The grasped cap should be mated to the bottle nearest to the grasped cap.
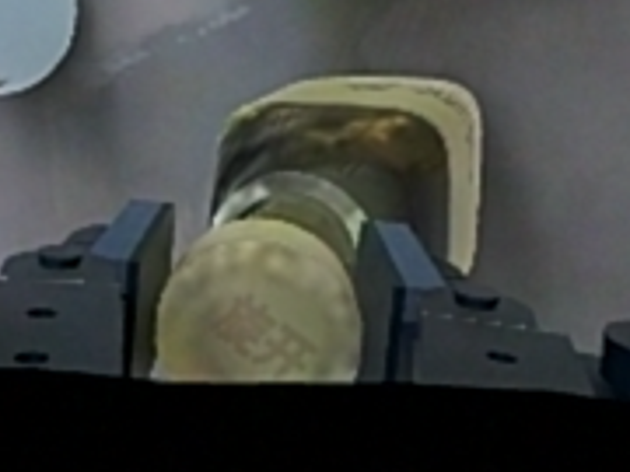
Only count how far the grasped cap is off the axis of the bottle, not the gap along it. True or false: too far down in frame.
False
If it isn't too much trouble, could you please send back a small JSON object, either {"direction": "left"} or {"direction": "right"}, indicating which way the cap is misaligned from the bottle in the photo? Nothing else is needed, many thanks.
{"direction": "right"}
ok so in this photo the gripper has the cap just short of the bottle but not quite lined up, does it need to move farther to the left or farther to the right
farther to the left
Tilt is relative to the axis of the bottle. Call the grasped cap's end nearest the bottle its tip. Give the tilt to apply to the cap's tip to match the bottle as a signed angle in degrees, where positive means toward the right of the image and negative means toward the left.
+13.7°
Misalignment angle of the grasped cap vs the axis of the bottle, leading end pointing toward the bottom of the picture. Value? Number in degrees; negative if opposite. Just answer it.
-2.7
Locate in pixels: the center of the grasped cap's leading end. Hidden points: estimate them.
x=258, y=307
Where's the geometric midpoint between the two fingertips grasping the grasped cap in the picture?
x=261, y=287
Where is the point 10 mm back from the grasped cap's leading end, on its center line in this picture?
x=255, y=330
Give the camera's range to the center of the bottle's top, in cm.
18.2 cm
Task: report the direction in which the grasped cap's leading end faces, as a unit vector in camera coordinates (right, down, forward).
[0.06, -0.12, 0.99]
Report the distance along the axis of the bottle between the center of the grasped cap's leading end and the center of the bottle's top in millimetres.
31.8 mm
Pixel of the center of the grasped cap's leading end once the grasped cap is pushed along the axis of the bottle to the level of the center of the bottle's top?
x=305, y=260
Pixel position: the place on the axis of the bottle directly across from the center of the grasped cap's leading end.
x=221, y=322
